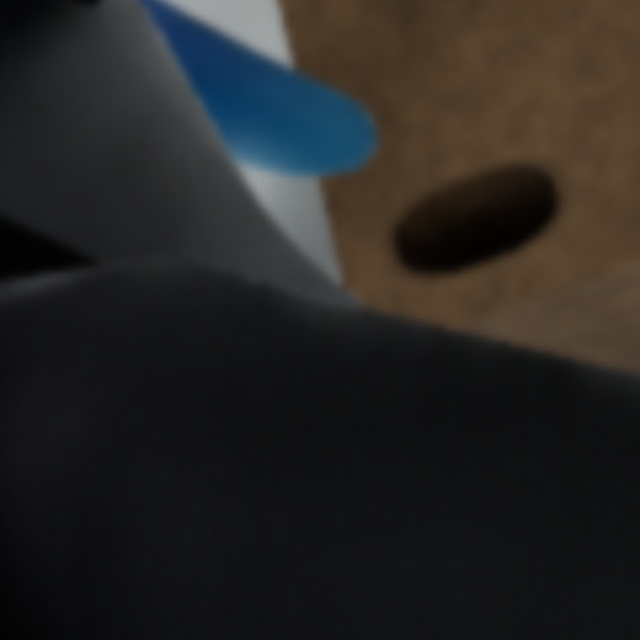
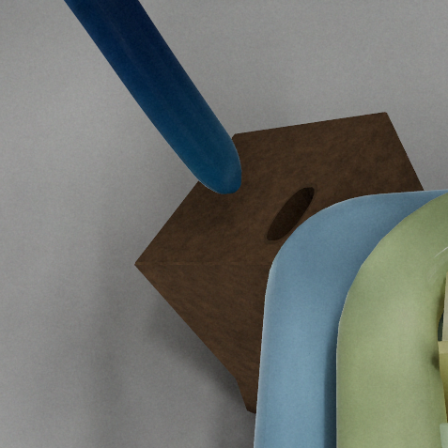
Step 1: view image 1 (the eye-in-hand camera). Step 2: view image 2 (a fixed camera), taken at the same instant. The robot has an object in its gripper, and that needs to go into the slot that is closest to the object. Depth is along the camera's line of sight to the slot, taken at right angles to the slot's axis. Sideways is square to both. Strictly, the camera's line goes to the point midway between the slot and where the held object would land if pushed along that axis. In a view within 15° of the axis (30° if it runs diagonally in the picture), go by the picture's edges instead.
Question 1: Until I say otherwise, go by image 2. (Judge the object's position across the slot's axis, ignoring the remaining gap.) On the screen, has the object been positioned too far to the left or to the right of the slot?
It has been positioned too far to the left.
